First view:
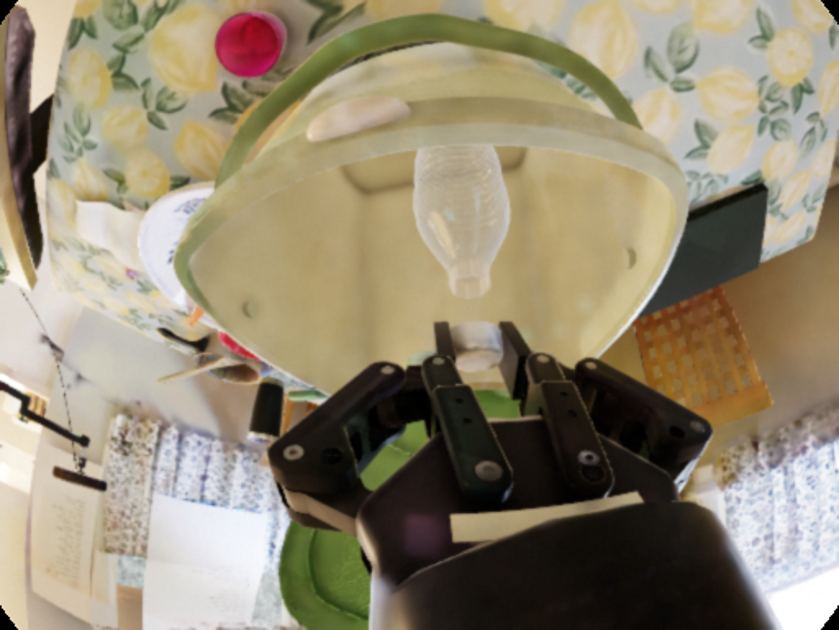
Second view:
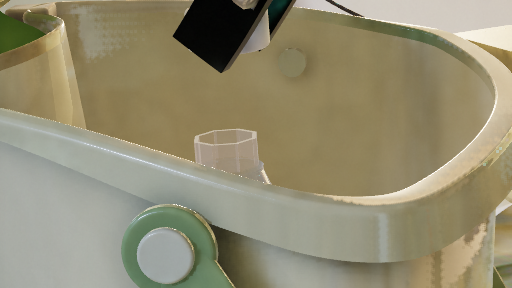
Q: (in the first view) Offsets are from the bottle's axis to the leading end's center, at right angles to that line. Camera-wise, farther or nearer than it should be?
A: Nearer
